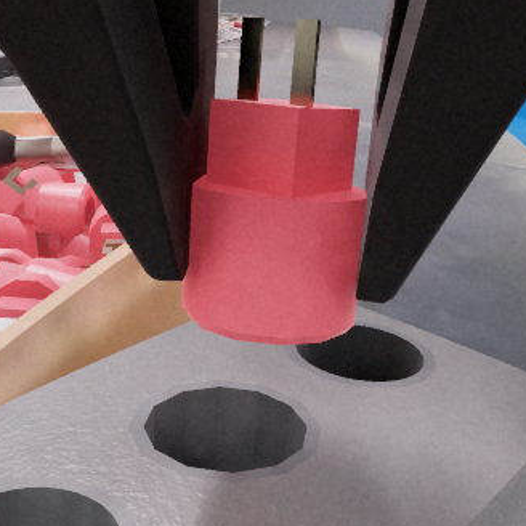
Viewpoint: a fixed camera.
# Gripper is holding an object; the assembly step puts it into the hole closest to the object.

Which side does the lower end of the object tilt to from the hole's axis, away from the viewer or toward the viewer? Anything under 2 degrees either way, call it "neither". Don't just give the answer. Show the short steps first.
If it were straight, the object would be seen about 67° from end-on
It's seen about 72° from end-on
Its rear end leans 72 - 67 = 5° away from the viewer, so its lower end points toward the viewer
Answer: Toward
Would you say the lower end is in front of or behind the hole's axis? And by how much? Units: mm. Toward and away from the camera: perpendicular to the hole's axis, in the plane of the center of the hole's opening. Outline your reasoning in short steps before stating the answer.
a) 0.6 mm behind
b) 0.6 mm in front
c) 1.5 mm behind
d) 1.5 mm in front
Lower end at [269, 316], hole at [225, 425]
Gap along the axis ≈ 14.1 mm
Pushed straight in, it lands at [259, 435]
Its miss has a component of 6.9 px toward the viewer
Scale that way ≈ 4.75 px/mm
Offset = 6.9 / 4.75 = 1.5 mm
Answer: d
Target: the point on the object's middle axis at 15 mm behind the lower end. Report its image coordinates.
[281, 169]
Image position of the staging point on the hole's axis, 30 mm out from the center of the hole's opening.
[242, 156]
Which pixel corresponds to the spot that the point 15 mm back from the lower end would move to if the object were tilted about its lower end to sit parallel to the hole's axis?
[281, 172]
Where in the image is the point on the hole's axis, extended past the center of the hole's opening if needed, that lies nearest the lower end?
[232, 308]
